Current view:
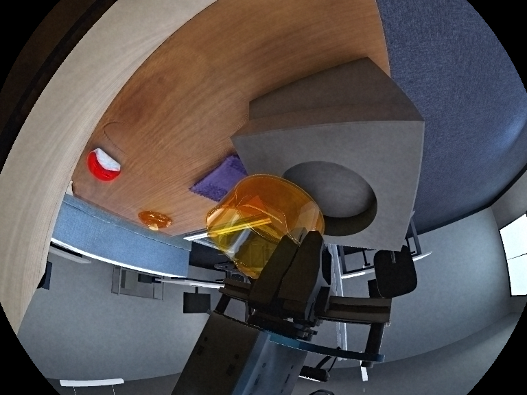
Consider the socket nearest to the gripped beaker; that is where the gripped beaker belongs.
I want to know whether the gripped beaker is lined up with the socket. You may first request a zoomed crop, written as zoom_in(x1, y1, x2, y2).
zoom_in(130, 70, 420, 360)
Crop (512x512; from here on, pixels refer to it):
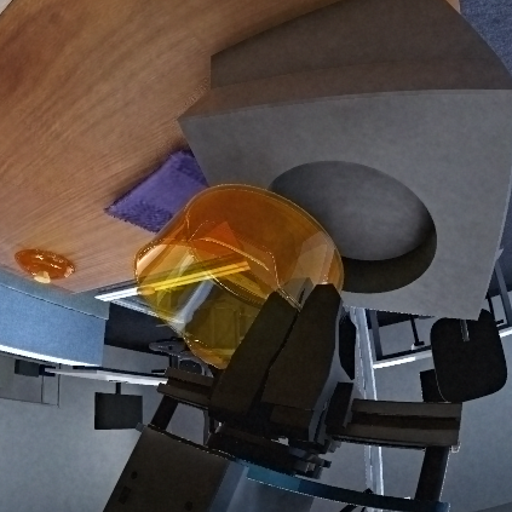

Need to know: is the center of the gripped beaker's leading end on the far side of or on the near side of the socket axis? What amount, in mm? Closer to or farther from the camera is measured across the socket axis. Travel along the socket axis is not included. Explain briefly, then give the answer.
Leading end at (259, 255), socket at (344, 238)
Gap along the axis ≈ 16.7 mm
Pushed straight in, it lands at (272, 230)
Its miss has a component of 20.4 px to the far side
Scale that way ≈ 1.39 px/mm
Offset = 20.4 / 1.39 = 14.7 mm
=> Far side, 14.7 mm

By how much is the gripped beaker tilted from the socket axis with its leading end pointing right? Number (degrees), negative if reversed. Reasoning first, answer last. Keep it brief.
Leading end at (259, 255)
30 mm back along its center line: (229, 305)
If it were straight, that would be at (231, 309)
The difference has a component of 2.9 px left
At about 2.42 px/mm, that's 2.9 / 2.42 = 1.2 mm
Its tail end leans asin(1.2 / 30) = 2° that way, so its leading end points right
=> 2

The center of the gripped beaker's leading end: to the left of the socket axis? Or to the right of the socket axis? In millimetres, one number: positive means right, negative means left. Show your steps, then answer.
Leading end at (259, 255), socket at (344, 238)
Gap along the axis ≈ 16.7 mm
Pushed straight in, it lands at (272, 230)
Its miss has a component of 70.0 px left
Scale that way ≈ 2.13 px/mm
Offset = 70.0 / 2.13 = 32.9 mm
=> -32.9

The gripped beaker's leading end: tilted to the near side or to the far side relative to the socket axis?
Far side

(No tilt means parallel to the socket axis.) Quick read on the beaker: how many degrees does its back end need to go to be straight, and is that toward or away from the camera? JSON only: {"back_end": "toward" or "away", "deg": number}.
{"back_end": "away", "deg": 4}

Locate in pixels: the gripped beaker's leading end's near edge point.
(277, 191)

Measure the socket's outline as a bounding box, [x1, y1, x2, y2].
[260, 160, 437, 293]

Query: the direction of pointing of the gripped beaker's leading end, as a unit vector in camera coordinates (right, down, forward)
[0.45, -0.62, 0.64]

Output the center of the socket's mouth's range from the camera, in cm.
15.7 cm
